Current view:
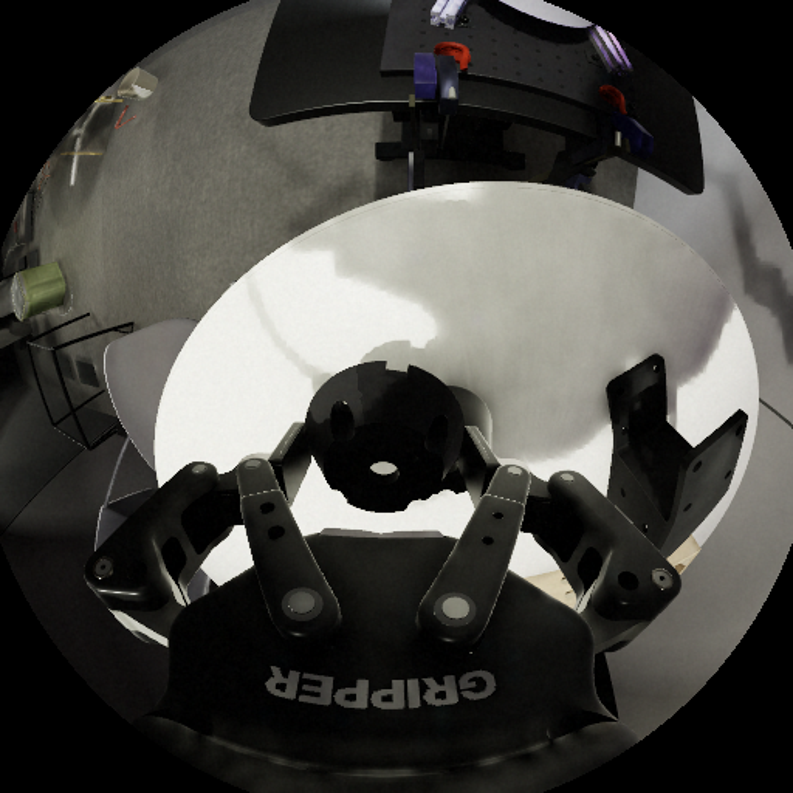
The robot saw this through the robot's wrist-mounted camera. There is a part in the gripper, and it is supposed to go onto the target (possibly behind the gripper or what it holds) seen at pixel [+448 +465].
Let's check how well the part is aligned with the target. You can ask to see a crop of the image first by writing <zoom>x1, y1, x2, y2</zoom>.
<zoom>210, 250, 560, 600</zoom>
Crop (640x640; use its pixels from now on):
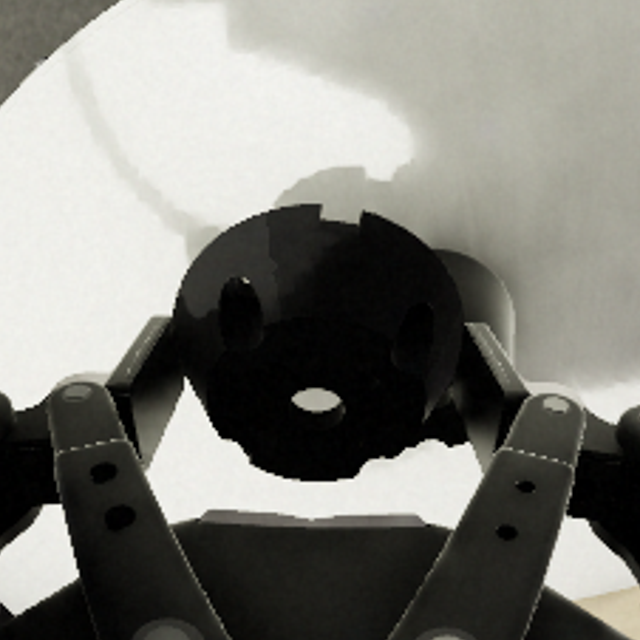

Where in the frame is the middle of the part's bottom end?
[317, 344]

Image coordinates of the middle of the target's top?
[435, 394]

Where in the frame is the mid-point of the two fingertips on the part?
[317, 341]

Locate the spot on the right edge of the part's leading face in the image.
[464, 338]

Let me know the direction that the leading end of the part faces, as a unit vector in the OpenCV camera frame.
[-0.02, -0.45, 0.90]

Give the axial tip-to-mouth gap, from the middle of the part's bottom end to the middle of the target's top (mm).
14.9 mm

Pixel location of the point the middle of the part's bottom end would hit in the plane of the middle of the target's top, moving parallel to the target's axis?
[323, 313]

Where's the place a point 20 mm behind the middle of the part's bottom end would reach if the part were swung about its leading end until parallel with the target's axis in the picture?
[307, 397]

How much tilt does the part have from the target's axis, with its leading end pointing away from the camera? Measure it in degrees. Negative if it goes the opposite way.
0.1

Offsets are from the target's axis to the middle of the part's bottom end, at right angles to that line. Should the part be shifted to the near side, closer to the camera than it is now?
No

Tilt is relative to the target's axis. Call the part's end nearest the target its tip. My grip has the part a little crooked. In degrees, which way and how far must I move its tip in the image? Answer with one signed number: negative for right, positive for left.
-5.3°

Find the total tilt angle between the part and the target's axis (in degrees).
5.3 degrees
